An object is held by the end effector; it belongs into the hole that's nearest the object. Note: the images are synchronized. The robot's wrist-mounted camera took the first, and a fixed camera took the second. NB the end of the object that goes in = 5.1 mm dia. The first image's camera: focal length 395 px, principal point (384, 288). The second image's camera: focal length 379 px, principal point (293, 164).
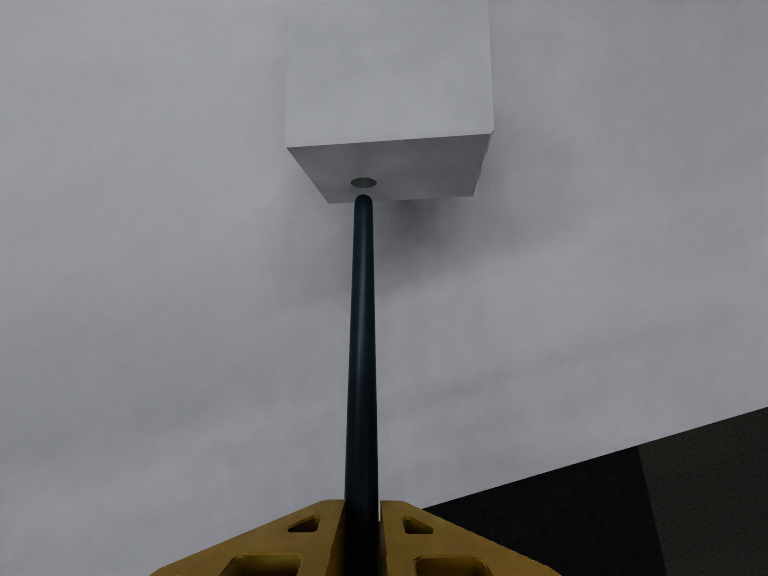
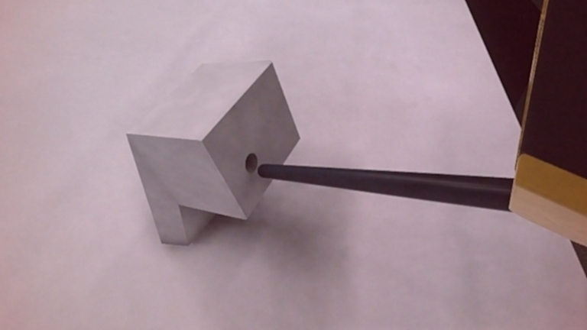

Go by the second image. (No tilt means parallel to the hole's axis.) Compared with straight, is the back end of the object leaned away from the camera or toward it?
Toward the camera
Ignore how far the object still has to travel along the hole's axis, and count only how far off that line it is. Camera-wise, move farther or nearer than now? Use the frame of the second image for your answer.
Nearer
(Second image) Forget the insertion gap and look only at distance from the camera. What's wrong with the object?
Too far from the camera.
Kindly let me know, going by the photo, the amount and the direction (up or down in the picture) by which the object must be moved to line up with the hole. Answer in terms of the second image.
Up, 2 mm
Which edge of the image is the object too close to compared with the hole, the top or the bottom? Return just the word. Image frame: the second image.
bottom
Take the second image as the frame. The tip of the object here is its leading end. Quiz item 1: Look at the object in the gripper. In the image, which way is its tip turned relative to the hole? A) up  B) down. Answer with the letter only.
B
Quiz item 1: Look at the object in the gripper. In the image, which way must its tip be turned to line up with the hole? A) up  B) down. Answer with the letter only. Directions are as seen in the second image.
A
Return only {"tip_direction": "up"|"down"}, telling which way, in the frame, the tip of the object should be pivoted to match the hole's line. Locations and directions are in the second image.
{"tip_direction": "up"}
